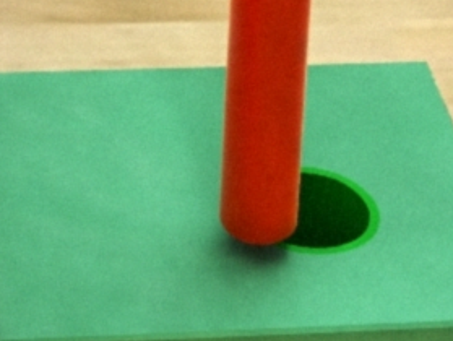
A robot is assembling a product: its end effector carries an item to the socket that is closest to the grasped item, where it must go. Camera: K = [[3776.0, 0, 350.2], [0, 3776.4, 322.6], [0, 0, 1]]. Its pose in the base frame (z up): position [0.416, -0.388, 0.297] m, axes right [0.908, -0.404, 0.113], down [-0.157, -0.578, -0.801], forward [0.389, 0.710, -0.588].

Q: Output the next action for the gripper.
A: Tilt the item's tail end 3° right and 6° away from the camera, pivoting on its bottom. Move the item 5.7 mm right and 7.7 mm away from the camera. Then guide it straight in.
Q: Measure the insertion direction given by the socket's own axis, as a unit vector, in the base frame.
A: [0.00, 0.00, -1.00]
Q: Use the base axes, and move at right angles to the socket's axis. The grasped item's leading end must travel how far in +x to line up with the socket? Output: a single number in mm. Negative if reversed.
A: +8.6
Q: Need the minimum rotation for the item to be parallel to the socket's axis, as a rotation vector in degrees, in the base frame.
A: [-4, 5, 0]
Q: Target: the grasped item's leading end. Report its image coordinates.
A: [258, 216]
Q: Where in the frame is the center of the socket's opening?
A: [307, 209]
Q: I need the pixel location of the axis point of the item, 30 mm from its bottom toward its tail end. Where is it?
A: [269, 13]
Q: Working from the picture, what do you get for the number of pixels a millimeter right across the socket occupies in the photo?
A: 8.4
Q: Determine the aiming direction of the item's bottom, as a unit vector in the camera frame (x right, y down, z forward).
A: [-0.06, 0.74, 0.67]
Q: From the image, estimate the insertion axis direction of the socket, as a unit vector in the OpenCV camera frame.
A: [-0.11, 0.80, 0.59]
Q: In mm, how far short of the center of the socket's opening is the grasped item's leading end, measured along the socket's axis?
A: 3.4 mm
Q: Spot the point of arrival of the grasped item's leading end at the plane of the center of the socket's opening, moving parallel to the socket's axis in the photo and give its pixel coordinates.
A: [255, 240]
